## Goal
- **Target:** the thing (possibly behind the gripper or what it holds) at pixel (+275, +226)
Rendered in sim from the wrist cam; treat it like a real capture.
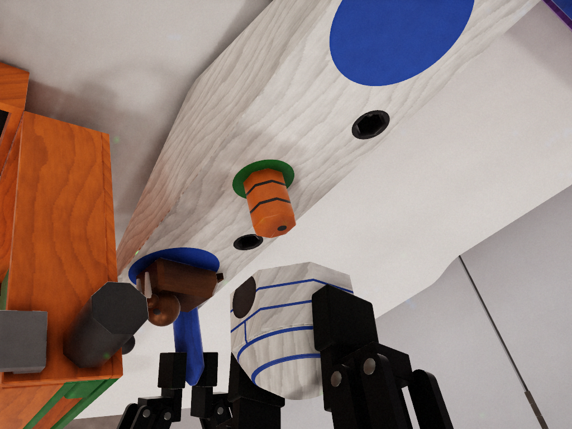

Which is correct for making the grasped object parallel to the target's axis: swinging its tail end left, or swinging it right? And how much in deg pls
right, 6.6°
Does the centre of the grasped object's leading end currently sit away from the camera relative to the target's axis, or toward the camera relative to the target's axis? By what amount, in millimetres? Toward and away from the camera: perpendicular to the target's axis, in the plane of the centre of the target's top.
away, 2 mm
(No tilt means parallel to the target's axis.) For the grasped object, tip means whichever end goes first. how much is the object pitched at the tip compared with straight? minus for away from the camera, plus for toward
-6.6°
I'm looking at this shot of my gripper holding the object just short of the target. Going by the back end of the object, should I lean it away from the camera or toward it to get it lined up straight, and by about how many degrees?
Away from the camera, 6.6°
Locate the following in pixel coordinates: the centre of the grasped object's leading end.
(292, 295)
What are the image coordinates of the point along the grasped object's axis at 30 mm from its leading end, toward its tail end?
(303, 389)
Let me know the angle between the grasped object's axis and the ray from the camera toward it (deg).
61.3°
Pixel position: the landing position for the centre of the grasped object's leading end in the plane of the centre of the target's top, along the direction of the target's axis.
(275, 230)
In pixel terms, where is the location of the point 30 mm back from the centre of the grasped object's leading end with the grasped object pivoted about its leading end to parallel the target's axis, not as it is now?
(316, 390)
